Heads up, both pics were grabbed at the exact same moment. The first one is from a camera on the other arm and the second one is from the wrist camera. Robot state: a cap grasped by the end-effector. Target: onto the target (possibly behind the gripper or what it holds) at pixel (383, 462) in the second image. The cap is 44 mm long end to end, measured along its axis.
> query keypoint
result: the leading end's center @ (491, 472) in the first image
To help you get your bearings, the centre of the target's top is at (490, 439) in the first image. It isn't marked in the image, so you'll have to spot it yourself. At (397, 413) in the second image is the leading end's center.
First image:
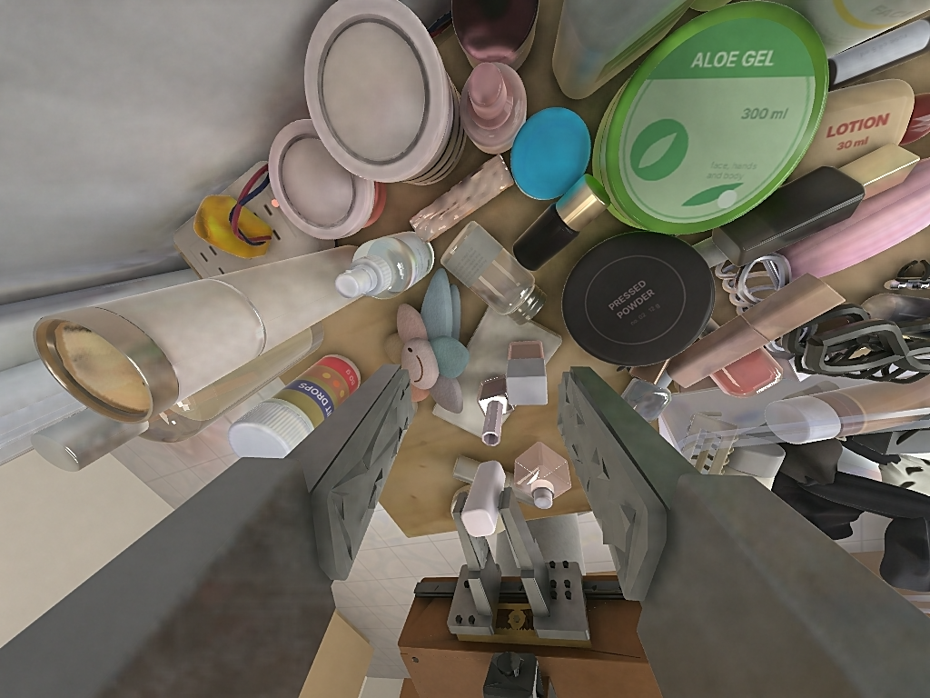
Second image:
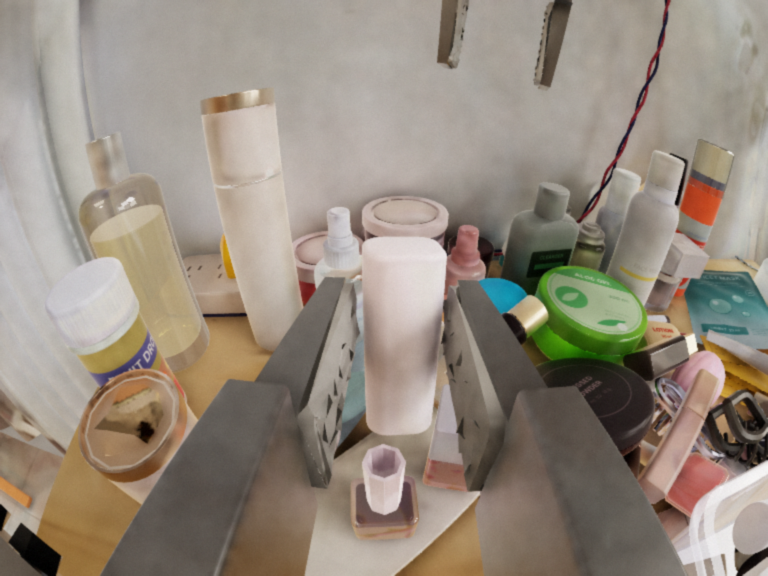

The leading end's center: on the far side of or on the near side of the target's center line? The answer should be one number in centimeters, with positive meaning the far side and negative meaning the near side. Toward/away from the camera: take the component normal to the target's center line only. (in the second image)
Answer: 0.0

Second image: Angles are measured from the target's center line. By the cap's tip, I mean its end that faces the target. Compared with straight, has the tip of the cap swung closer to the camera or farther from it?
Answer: closer

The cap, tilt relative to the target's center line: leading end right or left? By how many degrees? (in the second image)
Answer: 0.1° left
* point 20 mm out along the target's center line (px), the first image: (488, 459)
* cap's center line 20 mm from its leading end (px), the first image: (486, 492)
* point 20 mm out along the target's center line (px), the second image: (383, 433)
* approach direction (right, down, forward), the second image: [0.00, 0.81, 0.58]
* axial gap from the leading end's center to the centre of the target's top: 3.1 cm
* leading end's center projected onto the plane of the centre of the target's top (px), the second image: (395, 463)
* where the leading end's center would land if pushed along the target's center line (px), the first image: (495, 438)

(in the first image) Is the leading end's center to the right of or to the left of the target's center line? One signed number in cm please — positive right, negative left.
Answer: 0.4

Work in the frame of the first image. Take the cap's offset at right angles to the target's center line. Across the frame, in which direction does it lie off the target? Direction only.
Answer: right
